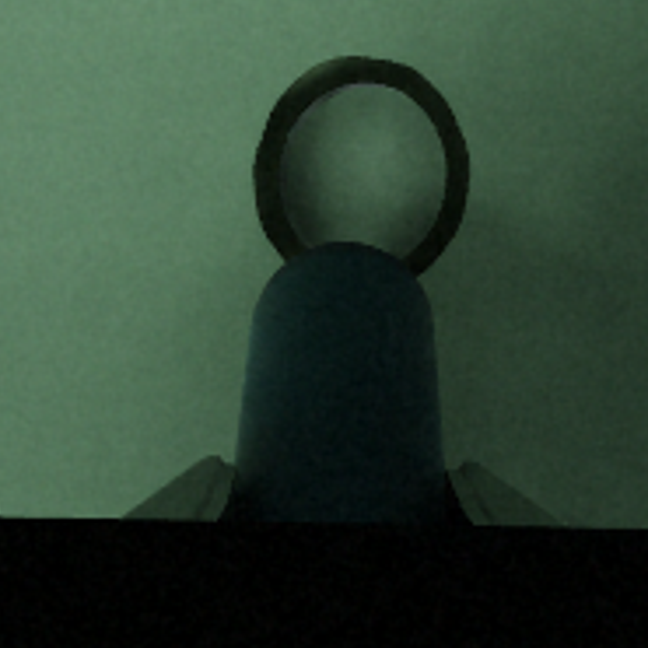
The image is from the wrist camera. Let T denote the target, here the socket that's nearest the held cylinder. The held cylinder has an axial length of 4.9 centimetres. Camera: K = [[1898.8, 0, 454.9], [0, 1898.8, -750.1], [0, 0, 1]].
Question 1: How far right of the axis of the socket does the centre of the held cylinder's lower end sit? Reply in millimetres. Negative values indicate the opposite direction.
0.6
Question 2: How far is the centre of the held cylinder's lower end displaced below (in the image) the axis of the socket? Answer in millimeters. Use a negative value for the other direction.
12.9
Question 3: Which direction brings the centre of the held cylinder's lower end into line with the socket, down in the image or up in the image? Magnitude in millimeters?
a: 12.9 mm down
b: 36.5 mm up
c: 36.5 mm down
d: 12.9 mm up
d
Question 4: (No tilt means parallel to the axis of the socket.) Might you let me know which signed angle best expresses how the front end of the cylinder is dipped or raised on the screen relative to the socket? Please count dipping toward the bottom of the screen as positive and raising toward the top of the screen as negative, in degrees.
-23°
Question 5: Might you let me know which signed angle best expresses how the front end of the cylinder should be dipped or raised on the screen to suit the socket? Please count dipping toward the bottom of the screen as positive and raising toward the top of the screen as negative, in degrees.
+23°
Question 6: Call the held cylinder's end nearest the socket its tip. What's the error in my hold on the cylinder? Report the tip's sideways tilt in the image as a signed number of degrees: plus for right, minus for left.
-5°
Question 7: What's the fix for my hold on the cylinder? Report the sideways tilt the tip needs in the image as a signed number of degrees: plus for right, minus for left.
5°
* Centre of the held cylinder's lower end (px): [342, 334]
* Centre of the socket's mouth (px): [362, 174]
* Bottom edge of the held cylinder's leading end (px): [340, 429]
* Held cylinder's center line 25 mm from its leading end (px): [338, 503]
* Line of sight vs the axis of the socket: 5°
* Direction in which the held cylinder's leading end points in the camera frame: [-0.05, 0.07, 1.00]
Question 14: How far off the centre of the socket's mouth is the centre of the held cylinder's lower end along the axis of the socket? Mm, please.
Can't tell exactly from nearly end-on: about 11 to 33 mm. A look from the side would help.
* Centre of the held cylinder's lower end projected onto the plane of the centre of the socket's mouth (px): [365, 320]
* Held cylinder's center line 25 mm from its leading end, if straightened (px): [310, 352]
